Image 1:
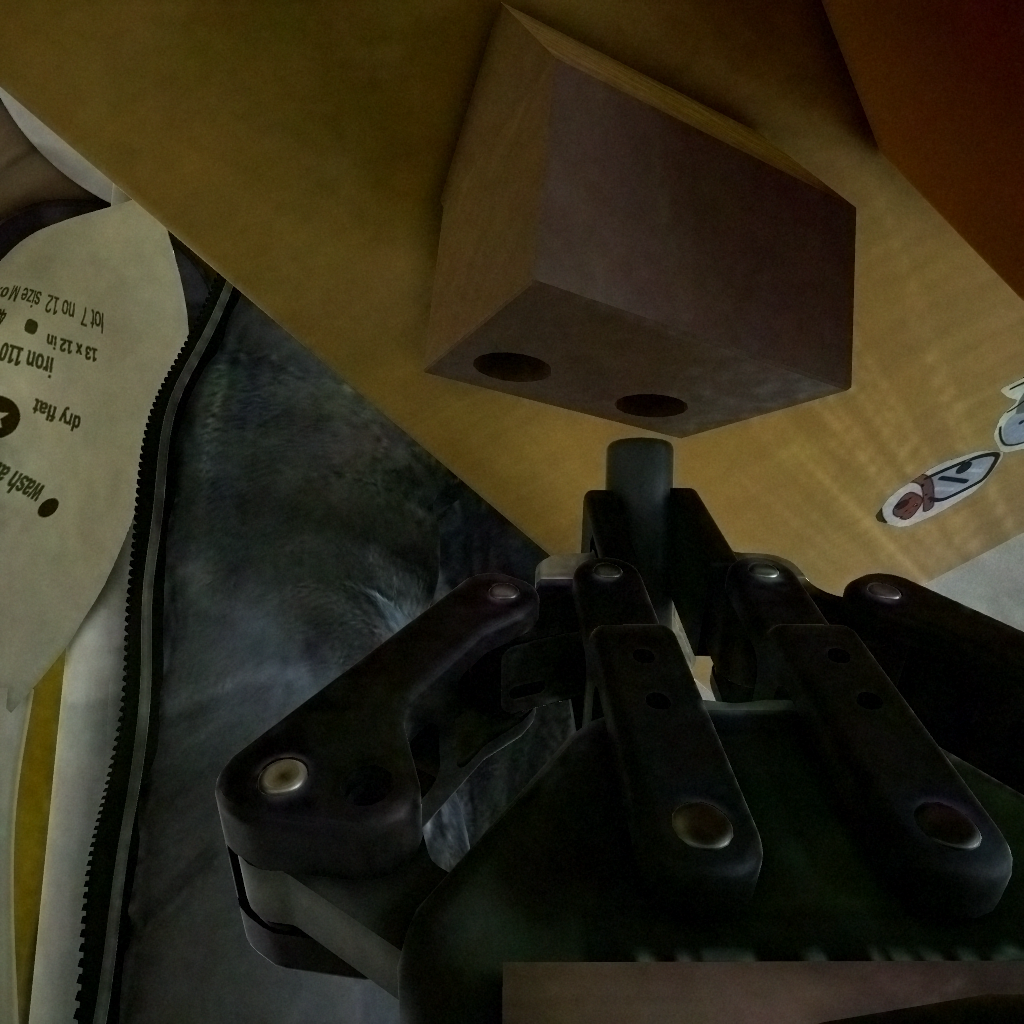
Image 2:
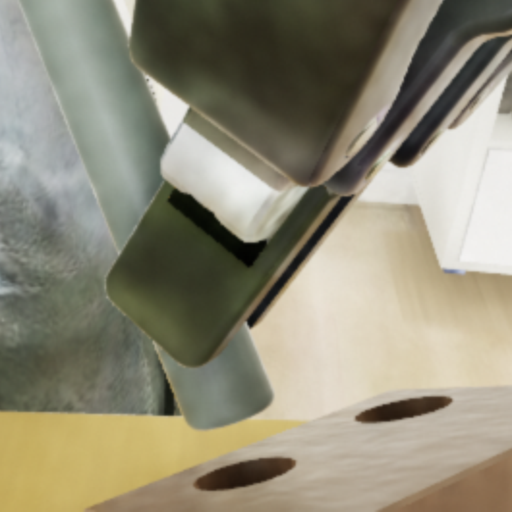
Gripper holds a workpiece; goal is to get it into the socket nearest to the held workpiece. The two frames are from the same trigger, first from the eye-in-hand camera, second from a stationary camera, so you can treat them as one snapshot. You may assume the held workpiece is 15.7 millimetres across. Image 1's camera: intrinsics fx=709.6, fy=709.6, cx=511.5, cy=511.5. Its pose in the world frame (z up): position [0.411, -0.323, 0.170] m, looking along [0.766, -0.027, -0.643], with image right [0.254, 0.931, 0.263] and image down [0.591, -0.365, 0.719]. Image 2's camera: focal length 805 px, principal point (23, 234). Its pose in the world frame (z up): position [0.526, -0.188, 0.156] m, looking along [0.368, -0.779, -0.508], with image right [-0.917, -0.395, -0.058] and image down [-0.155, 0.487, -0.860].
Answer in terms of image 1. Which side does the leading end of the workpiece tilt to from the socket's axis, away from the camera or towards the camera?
Towards
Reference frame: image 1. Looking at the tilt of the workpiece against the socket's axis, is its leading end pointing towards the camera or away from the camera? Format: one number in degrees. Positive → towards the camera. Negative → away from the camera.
+4
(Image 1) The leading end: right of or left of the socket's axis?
Left
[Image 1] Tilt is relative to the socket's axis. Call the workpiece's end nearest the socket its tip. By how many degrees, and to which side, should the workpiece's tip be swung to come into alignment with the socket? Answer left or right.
4 degrees, right
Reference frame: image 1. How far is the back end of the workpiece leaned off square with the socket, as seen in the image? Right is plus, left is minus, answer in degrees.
4°
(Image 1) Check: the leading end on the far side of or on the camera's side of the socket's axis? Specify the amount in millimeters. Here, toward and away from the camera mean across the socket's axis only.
Camera's side, 0.3 mm
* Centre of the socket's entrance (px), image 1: (650, 406)
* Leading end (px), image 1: (640, 442)
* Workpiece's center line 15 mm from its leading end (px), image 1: (639, 505)
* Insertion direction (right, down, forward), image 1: [0.10, -0.98, 0.16]
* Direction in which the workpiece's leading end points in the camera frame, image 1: [0.03, -0.99, 0.10]
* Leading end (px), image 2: (233, 416)
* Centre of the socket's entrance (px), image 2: (244, 473)
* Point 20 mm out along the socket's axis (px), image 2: (209, 357)
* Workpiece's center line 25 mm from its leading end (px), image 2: (178, 279)
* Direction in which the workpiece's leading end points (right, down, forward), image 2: [0.36, 0.93, -0.10]
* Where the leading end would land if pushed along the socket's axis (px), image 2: (249, 469)
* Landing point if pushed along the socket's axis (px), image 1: (642, 405)
